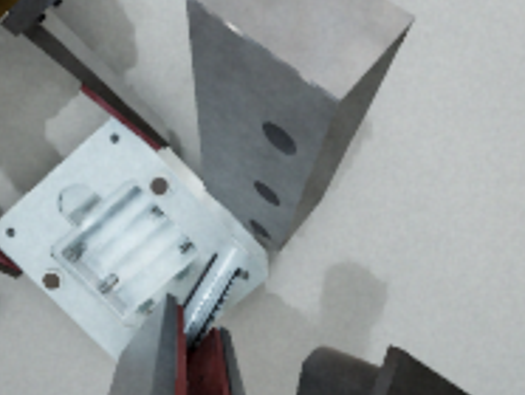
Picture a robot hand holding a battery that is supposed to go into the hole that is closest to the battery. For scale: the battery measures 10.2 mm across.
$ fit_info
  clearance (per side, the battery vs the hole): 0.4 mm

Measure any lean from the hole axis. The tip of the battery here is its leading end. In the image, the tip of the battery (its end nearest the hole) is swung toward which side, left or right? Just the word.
left
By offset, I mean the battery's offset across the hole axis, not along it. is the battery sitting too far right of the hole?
yes
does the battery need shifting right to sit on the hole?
no
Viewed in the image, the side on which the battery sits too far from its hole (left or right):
Right
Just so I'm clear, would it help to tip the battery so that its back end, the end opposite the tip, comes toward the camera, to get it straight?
Yes
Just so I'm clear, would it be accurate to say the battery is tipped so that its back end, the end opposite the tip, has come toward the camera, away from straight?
No
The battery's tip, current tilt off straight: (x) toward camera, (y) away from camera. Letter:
x
